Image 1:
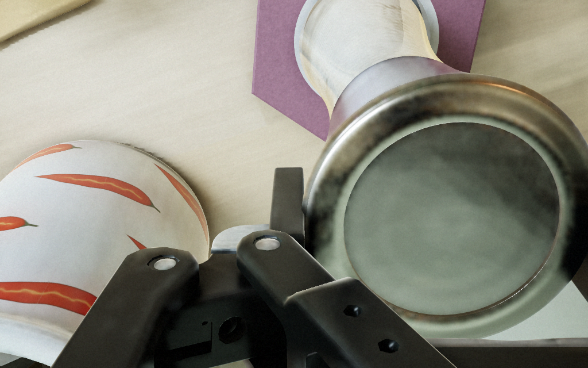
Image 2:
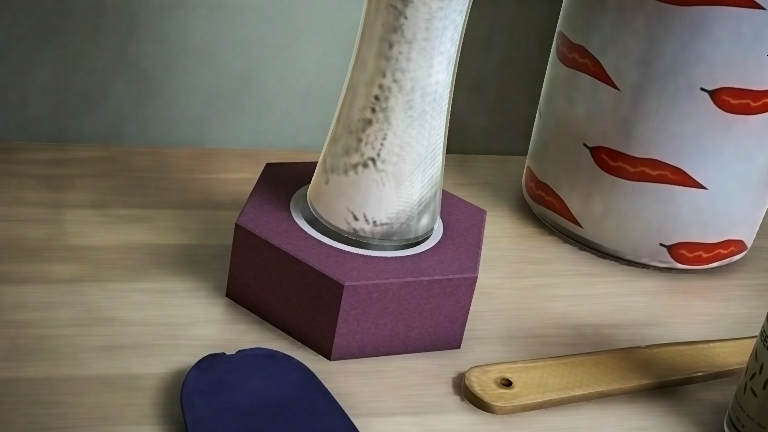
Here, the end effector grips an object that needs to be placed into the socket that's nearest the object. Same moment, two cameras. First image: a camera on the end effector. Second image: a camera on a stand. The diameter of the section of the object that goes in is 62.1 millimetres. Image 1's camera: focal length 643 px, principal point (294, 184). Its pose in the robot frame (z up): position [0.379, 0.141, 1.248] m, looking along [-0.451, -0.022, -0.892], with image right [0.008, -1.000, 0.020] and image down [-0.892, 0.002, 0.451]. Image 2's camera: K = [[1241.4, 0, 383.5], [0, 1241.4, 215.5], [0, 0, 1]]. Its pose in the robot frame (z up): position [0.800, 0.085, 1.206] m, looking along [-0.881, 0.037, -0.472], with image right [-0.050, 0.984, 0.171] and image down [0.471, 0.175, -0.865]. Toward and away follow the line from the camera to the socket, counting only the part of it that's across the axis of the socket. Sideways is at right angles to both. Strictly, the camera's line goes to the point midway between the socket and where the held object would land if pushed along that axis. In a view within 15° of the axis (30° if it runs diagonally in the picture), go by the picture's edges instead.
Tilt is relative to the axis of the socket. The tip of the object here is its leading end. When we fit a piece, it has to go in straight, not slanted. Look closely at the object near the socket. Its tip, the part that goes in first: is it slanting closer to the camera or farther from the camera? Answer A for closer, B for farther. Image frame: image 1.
B
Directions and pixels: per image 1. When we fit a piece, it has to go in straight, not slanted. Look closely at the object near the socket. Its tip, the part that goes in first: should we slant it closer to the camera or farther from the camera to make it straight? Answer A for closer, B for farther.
A
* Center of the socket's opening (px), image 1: (366, 41)
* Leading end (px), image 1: (362, 46)
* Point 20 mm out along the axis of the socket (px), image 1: (371, 52)
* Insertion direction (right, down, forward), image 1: [-0.02, -0.45, 0.89]
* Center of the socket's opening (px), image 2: (367, 215)
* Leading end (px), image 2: (373, 207)
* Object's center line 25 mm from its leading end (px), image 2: (383, 160)
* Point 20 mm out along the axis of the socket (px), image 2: (374, 176)
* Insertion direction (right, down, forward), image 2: [-0.17, 0.86, 0.47]
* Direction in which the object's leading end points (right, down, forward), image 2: [-0.19, 0.83, 0.52]
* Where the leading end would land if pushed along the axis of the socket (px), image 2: (371, 214)
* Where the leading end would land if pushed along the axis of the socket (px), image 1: (361, 44)
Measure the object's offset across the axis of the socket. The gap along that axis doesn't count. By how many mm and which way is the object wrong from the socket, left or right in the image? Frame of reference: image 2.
2 mm right
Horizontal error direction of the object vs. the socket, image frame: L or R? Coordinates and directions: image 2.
R
